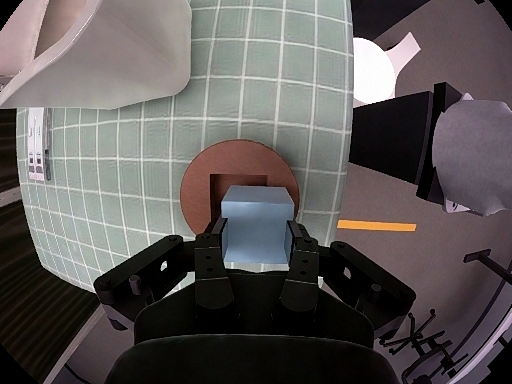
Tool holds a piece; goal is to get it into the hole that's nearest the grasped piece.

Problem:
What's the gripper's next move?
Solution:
Move the piece 19.1 mm left and 5.9 mm to the near side. Then guide it straight in.
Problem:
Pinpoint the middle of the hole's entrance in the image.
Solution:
(238, 202)
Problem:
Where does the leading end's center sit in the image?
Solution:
(257, 211)
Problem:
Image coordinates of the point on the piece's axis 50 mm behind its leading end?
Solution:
(256, 234)
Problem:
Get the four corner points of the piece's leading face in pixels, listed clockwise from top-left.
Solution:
(230, 184), (285, 187), (281, 235), (230, 233)
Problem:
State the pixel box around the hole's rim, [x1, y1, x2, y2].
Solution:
[209, 173, 268, 228]
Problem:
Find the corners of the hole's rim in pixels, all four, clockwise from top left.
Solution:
(209, 173), (268, 175), (265, 228), (211, 226)
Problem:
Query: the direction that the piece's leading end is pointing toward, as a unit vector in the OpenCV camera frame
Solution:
[0.01, -0.25, 0.97]
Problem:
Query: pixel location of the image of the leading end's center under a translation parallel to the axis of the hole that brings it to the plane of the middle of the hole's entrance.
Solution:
(257, 210)
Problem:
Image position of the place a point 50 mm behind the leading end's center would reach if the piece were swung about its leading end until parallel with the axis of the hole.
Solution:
(256, 234)
